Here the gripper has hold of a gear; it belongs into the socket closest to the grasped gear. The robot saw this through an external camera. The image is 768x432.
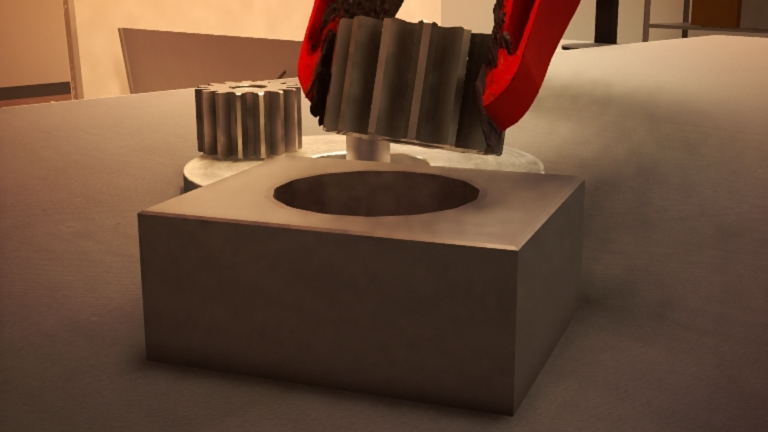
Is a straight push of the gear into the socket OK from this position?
Not yet. Swing the gear's top 8 degrees left and 12 degrees to the near side, pivoting on its lower end. Move the gear 8.2 mm left and 7.3 mm to the near side. Then guide it straight in.

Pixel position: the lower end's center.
[411, 143]

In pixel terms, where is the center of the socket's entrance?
[376, 191]

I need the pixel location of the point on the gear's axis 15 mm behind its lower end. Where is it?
[421, 79]

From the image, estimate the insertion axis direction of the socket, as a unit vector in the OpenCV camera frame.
[0.00, 0.97, 0.24]

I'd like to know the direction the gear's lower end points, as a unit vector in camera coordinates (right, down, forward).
[-0.14, 0.99, 0.04]

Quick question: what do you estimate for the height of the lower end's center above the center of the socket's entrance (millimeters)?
9.8

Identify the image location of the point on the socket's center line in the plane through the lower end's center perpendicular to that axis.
[376, 149]

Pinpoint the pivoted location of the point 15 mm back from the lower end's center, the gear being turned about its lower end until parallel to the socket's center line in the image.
[412, 78]

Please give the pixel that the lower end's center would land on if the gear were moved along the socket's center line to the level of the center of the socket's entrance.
[411, 184]
